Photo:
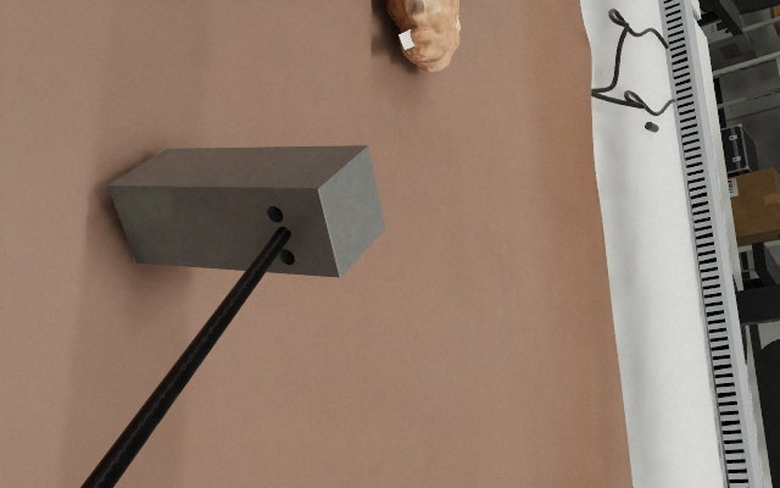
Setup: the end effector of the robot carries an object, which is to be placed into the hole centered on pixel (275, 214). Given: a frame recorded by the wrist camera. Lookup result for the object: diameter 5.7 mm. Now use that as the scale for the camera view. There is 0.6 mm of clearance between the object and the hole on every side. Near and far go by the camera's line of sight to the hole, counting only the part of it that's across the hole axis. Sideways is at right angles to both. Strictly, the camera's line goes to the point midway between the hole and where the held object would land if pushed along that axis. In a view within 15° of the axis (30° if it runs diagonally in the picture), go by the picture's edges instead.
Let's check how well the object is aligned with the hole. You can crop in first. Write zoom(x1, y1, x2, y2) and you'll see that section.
zoom(220, 170, 350, 300)
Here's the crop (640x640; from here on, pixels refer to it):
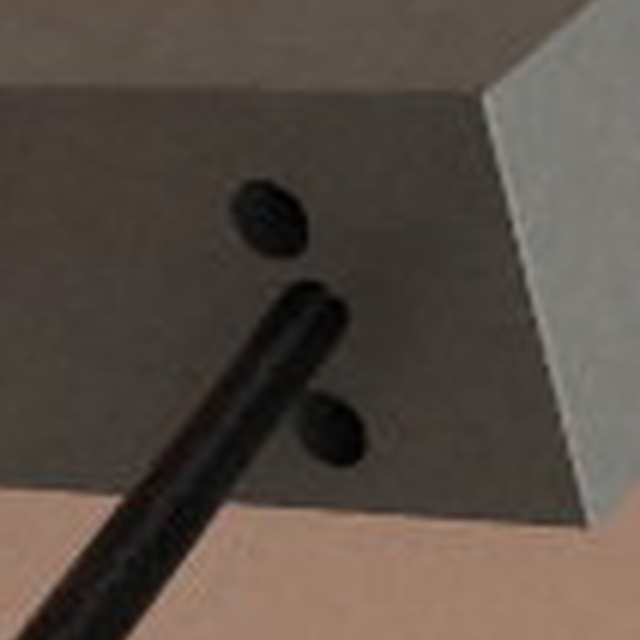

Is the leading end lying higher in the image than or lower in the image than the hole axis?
lower

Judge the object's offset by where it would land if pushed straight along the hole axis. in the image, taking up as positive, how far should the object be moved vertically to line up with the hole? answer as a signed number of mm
+7.5 mm

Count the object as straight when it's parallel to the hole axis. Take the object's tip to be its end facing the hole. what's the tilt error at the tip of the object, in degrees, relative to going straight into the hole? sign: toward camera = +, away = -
-16°

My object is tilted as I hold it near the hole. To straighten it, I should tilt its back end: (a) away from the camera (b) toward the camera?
a

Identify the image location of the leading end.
(312, 314)

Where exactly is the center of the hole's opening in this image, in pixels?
(270, 220)

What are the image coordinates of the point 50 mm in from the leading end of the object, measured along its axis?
(90, 613)

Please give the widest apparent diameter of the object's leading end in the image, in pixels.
76 px

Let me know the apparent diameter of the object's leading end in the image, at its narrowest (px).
66 px

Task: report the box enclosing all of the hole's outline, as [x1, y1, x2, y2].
[230, 179, 310, 260]

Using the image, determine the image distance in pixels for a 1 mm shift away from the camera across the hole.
9.5

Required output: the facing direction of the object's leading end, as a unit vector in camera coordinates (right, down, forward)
[0.16, -0.40, 0.90]

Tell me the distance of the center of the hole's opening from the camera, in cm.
30.6 cm

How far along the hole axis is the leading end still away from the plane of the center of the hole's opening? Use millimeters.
4.9 mm

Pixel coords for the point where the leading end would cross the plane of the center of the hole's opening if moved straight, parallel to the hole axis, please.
(346, 284)
